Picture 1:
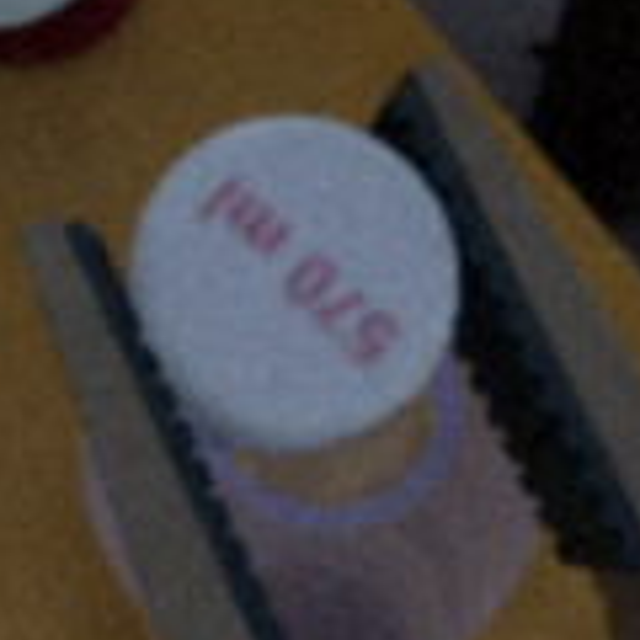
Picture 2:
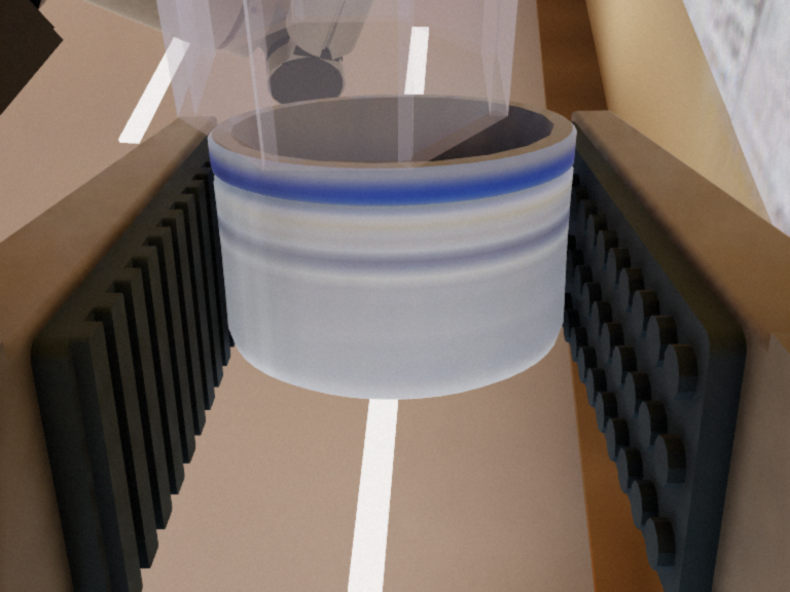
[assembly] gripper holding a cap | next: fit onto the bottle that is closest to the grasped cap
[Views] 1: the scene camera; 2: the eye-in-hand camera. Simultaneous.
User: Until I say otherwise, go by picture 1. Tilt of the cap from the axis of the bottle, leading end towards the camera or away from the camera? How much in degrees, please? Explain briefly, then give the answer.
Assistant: Leading end at [275, 305]
20 mm back along its center line: [299, 272]
If it were straight, that would be at [272, 214]
The difference has a component of 52.3 px towards the camera
At about 8.65 px/mm, that's 52.3 / 8.65 = 6.0 mm
Its tail end leans asin(6.0 / 20) = 17° that way, so its leading end points away from the camera
=> 17 deg away
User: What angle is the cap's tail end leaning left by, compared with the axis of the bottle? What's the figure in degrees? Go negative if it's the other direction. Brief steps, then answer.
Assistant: Leading end at [275, 305]
20 mm back along its center line: [299, 272]
If it were straight, that would be at [272, 214]
The difference has a component of 28.3 px right
At about 10.03 px/mm, that's 28.3 / 10.03 = 2.8 mm
Its tail end leans asin(2.8 / 20) = 8° that way, so its leading end points left
=> -8
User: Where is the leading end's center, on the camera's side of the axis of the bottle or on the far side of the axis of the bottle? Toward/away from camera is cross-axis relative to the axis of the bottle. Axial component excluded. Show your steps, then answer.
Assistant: Picture 1: leading end at [275, 305], bottle at [321, 350]
Picture 2: leading end at [391, 124], bottle at [347, 83]
Let g be the gap along the axis, d the offset away from picture 1's camera, and s the offset to the right in picture 1
s ≈ -5.5 mm
In picture 1 it looks 5.0 mm out along the axis: 0.42 g + 0.9 d + 0.04 s = 5.0
In picture 2 it looks 3.9 mm out along the axis: 0.88 g - 0.43 d + 0.19 s = 3.9
Solving: g = 6.9 mm, d = 2.6 mm
=> Far side
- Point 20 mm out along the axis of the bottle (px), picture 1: [325, 269]
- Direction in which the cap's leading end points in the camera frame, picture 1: [-0.16, 0.20, 0.97]
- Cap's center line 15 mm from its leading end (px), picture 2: [394, 275]
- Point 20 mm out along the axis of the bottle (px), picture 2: [355, 266]
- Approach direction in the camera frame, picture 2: [0.00, -0.75, -0.66]
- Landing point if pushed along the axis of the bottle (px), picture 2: [391, 56]
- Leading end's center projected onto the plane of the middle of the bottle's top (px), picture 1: [275, 331]
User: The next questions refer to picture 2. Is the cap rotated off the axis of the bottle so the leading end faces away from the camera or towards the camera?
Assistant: Away
